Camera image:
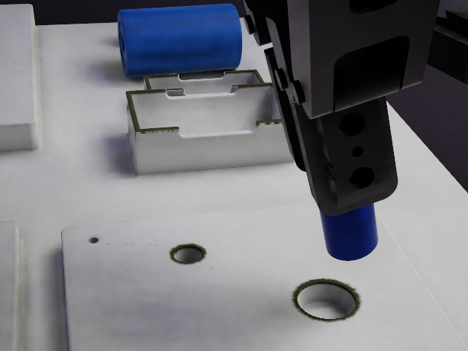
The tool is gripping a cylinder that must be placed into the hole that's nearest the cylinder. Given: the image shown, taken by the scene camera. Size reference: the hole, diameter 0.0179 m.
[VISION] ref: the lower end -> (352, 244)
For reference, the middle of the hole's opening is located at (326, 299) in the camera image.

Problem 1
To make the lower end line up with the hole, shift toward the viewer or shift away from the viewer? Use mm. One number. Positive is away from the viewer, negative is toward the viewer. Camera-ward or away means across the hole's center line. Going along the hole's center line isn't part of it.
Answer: -1.2

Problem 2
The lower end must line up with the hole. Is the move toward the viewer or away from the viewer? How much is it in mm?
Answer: 1.2 mm toward

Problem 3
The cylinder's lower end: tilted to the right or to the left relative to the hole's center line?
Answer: right

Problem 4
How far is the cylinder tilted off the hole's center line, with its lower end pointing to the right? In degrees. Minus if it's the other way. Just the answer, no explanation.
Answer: 12

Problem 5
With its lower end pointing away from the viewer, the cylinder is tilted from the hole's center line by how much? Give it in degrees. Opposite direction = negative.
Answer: 9

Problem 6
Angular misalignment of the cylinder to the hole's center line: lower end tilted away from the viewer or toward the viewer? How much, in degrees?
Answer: 9° away

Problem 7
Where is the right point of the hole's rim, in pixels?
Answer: (355, 302)

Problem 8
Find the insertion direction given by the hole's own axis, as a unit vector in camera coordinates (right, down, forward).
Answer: [-0.06, 0.85, 0.52]

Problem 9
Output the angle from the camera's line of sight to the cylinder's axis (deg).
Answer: 48

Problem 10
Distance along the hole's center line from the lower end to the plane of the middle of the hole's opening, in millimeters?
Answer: 20.8 mm

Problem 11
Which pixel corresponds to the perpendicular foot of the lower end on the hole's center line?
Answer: (332, 244)

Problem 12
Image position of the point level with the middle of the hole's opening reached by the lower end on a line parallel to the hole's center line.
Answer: (345, 299)
